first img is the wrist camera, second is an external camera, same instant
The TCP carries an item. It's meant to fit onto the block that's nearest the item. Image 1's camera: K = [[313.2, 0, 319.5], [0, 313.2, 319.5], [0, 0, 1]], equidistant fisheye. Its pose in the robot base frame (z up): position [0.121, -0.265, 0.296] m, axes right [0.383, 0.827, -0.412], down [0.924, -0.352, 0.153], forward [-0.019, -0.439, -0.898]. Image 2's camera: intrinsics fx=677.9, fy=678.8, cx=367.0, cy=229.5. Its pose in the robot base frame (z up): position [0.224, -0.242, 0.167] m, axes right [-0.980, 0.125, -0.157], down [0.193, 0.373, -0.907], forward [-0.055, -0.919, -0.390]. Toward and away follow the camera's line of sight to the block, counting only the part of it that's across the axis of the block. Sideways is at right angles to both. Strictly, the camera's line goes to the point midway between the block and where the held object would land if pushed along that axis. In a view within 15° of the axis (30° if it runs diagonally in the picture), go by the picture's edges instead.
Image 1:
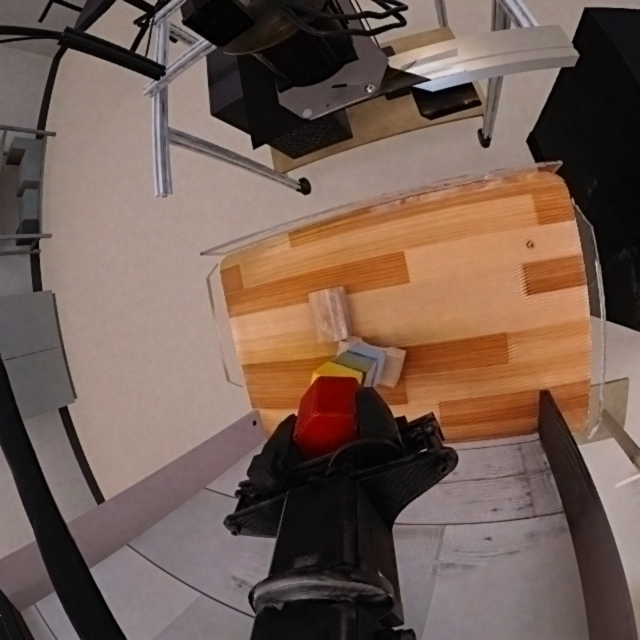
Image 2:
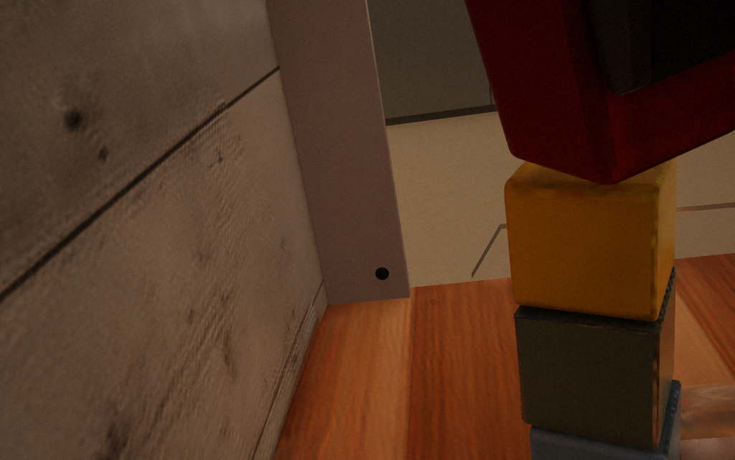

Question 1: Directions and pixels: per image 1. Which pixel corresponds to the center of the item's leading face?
(335, 402)
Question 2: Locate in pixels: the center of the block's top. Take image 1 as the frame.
(326, 398)
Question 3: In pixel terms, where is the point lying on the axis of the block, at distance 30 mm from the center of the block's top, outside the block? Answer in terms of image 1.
(306, 417)
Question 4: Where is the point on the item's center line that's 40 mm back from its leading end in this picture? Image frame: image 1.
(334, 443)
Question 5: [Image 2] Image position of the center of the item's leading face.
(617, 107)
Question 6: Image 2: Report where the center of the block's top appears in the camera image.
(591, 160)
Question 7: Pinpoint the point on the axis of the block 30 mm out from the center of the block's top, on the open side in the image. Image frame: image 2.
(587, 10)
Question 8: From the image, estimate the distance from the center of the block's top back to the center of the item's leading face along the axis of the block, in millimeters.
14 mm
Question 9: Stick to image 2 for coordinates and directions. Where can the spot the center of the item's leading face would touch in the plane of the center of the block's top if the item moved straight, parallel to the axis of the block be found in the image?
(618, 180)
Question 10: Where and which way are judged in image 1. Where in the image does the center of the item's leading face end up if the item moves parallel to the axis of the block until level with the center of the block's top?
(343, 394)
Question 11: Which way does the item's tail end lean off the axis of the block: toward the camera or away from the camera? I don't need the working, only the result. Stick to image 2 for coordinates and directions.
toward
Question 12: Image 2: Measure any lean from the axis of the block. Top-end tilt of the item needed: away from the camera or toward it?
The top end needs tilting 21° away from the camera.
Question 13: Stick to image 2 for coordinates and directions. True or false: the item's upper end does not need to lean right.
false
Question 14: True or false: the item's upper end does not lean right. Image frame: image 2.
true
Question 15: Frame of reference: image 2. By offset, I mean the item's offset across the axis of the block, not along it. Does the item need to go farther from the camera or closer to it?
Farther from the camera, by 12 mm.
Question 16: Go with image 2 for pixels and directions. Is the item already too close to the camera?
Yes
